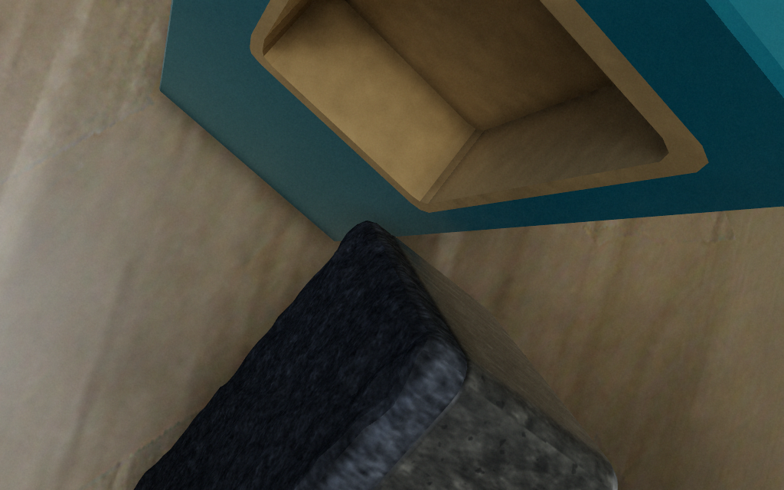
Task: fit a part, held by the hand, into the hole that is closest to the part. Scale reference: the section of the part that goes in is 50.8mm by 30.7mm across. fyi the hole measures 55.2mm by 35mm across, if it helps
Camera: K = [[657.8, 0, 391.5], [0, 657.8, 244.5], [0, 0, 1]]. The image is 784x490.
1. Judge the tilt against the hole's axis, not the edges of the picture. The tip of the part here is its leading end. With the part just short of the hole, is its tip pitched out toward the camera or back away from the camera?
Out toward the camera

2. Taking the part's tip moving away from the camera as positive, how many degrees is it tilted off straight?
-21°

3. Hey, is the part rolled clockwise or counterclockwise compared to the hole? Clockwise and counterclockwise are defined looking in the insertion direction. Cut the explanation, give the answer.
Clockwise

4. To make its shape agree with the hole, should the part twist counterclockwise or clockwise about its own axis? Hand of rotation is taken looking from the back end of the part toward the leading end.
Counterclockwise

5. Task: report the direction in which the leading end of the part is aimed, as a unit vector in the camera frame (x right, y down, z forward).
[0.64, -0.76, -0.12]

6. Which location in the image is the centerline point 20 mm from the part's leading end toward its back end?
[378, 426]

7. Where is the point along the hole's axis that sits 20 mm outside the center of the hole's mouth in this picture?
[306, 219]

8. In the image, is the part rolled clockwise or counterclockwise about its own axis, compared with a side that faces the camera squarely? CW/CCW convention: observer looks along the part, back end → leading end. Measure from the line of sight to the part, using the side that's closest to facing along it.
Clockwise

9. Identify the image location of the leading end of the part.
[472, 319]

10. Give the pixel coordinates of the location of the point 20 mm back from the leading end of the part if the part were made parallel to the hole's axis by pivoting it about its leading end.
[385, 443]

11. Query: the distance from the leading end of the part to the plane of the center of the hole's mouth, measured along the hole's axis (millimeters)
13.8

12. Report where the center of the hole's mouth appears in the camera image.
[411, 90]

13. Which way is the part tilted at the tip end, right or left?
Right

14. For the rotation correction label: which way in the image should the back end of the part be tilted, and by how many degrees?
Right, 3°

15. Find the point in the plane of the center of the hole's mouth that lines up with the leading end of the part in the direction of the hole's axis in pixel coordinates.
[527, 242]

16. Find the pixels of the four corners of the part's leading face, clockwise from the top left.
[365, 210], [491, 309], [633, 484], [435, 339]

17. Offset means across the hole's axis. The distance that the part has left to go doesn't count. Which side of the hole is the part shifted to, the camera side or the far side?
The far side, 16.6 mm.

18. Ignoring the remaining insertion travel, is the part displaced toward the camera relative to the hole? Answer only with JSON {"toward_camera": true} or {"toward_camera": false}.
{"toward_camera": false}
